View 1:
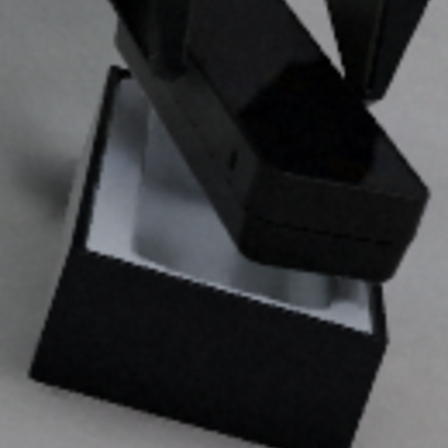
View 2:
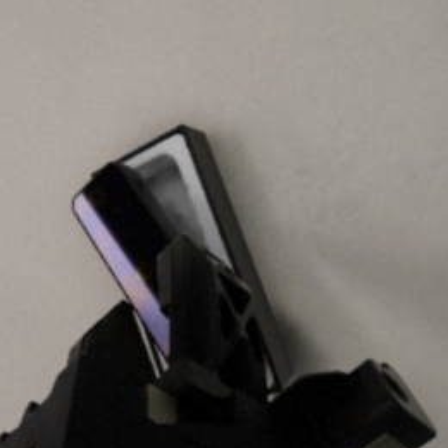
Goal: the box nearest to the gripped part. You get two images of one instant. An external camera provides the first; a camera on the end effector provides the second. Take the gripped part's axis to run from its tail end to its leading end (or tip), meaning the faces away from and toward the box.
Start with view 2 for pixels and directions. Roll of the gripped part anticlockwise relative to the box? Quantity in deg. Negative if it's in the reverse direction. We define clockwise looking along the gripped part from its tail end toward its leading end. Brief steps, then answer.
Across its leading end, its midline runs from (114, 186) to (239, 373)
Matched to the box, that would run from (139, 169) to (209, 387)
So it's rolled about 18° anticlockwise
Answer: 18
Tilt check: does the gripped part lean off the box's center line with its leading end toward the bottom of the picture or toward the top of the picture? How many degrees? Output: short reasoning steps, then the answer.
Leading end at (172, 273)
10 mm back along its center line: (159, 274)
If it were straight, that would be at (160, 276)
The difference has a component of 2.0 px toward the top of the picture
At about 2.84 px/mm, that's 2.0 / 2.84 = 0.7 mm
Its tail end leans asin(0.7 / 10) = 4° that way, so its leading end points toward the bottom of the picture
Answer: down, 4 degrees
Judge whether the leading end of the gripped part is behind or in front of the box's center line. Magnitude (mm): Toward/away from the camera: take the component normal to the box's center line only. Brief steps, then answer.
View 2: leading end at (172, 273), box at (178, 273)
View 1: leading end at (243, 158), box at (236, 189)
Let g be the gap along the axis, d the offset away from view 2's camera, and s the offset downward in view 2
s ≈ -0.4 mm
In view 2 it looks 1.9 mm out along the axis: 0.46 g + 0.89 d = 1.9
In view 1 it looks 4.9 mm out along the axis: 0.96 g - 0.01 d + 0.28 s = 4.9
Solving: g = 5.2 mm, d = -0.6 mm
Answer: in front, 0.6 mm
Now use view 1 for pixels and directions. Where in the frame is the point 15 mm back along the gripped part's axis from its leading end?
(271, 72)
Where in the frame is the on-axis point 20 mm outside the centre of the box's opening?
(276, 73)
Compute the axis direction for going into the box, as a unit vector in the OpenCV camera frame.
[-0.35, 0.91, 0.23]
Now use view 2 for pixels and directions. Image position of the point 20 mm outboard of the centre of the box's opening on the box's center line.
(152, 279)
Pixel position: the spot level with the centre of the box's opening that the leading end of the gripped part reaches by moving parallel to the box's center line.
(179, 271)
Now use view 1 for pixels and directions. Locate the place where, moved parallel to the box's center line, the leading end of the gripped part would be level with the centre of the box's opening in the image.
(233, 188)
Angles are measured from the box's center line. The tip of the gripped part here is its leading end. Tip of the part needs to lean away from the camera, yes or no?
No
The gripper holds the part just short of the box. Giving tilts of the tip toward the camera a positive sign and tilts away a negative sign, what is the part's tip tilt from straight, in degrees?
-4°
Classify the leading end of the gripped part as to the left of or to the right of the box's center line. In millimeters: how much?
left, 0.5 mm
